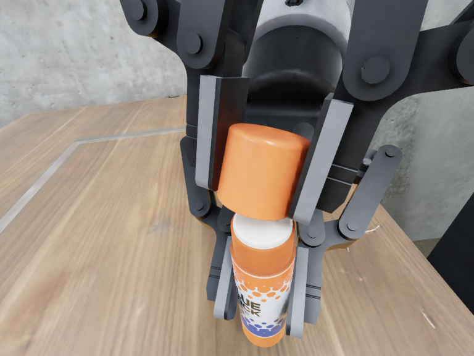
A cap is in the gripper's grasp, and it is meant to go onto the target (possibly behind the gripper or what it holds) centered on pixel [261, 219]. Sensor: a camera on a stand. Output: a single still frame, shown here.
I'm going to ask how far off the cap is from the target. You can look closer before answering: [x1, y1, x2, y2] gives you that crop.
[140, 110, 350, 320]
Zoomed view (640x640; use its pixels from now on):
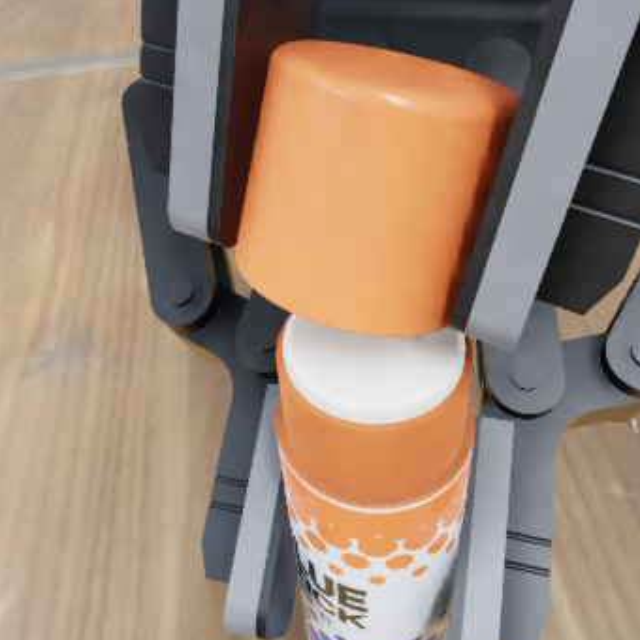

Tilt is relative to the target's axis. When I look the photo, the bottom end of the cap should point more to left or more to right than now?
right

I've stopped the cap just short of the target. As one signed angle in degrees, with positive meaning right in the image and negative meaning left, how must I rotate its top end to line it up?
-15°

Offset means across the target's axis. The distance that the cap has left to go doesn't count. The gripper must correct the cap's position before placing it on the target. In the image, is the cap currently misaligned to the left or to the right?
To the left

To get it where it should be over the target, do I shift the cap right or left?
right

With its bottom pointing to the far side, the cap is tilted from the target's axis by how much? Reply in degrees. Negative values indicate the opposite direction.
-17

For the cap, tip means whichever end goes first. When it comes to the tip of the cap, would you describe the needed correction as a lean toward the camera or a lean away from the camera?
Away

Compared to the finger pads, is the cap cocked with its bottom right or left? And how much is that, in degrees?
0 deg

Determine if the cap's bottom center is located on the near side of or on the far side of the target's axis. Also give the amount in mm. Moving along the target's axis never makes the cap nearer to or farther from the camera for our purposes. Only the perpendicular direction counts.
Far side, 1.0 mm

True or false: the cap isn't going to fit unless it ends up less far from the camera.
True

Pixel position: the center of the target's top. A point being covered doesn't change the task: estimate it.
(371, 333)

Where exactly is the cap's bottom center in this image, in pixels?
(349, 273)

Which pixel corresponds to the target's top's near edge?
(375, 409)

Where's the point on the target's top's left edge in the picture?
(281, 335)

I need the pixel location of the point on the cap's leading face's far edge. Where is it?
(341, 227)

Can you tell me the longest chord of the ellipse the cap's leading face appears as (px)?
235 px

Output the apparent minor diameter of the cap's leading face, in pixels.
101 px

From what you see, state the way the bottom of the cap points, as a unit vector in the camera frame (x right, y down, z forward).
[-0.19, 0.91, 0.36]

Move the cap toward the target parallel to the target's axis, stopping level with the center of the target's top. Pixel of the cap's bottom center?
(351, 327)
